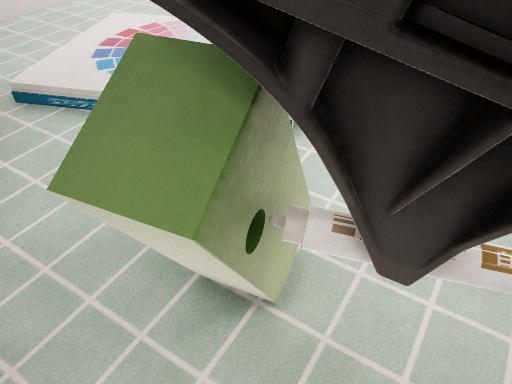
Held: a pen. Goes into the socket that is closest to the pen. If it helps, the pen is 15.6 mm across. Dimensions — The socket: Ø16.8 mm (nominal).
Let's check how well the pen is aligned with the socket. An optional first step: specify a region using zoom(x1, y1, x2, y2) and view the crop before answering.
zoom(190, 140, 360, 310)
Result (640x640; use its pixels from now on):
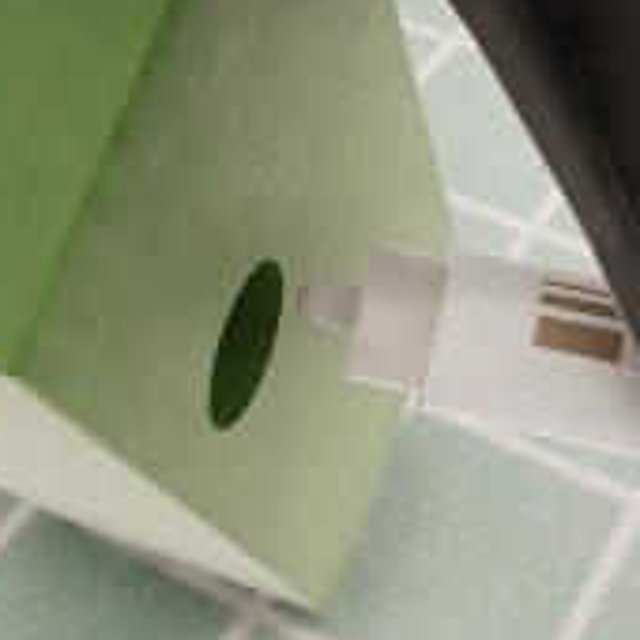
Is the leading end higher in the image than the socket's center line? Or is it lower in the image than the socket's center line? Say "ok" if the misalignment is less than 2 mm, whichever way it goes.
higher
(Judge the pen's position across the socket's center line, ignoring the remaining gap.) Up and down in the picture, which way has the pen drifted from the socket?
Up
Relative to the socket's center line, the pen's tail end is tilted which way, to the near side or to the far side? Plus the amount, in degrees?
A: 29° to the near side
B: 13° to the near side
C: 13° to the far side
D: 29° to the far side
C
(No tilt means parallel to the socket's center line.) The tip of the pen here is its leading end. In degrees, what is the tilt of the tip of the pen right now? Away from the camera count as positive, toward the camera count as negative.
-13°
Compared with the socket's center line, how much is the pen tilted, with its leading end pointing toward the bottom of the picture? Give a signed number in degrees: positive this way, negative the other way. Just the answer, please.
5
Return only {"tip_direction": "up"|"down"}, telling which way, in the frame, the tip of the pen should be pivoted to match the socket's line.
{"tip_direction": "up"}
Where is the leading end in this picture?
x=297, y=296
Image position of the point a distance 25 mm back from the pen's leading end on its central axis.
x=560, y=352
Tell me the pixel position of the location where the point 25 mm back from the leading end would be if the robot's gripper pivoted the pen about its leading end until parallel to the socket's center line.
x=555, y=374
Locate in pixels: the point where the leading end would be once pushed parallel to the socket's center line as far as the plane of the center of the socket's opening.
x=271, y=288
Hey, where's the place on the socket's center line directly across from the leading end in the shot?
x=274, y=353
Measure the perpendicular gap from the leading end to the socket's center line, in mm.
6.1 mm
